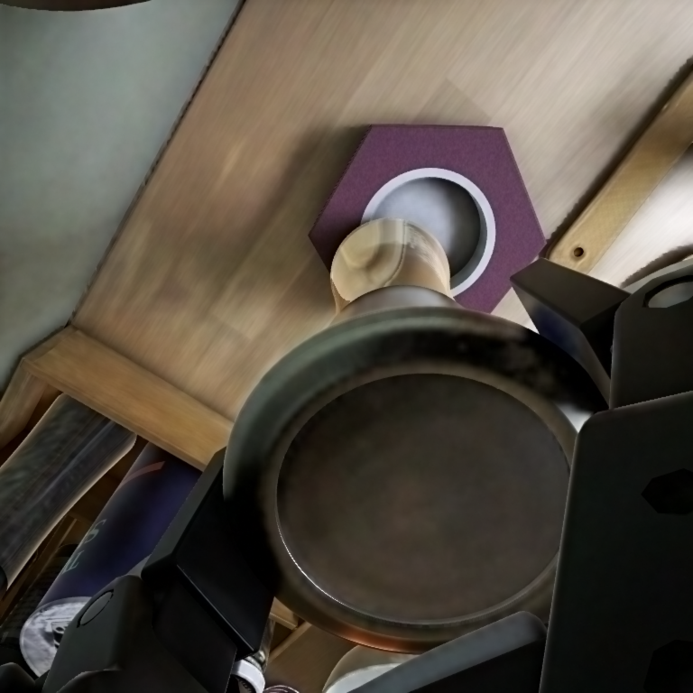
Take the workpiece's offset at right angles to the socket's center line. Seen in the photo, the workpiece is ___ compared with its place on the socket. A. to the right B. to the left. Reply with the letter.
B
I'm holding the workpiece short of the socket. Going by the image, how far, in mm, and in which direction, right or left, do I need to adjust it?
23.2 mm, right
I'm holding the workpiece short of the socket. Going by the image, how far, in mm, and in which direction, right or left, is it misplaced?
23.2 mm, left
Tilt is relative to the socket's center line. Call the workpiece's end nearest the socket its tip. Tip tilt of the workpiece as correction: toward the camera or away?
As correction, the tip should be tilted 6° toward the camera.
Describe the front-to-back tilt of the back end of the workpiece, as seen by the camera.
Leaning toward the camera
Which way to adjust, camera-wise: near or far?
Near.
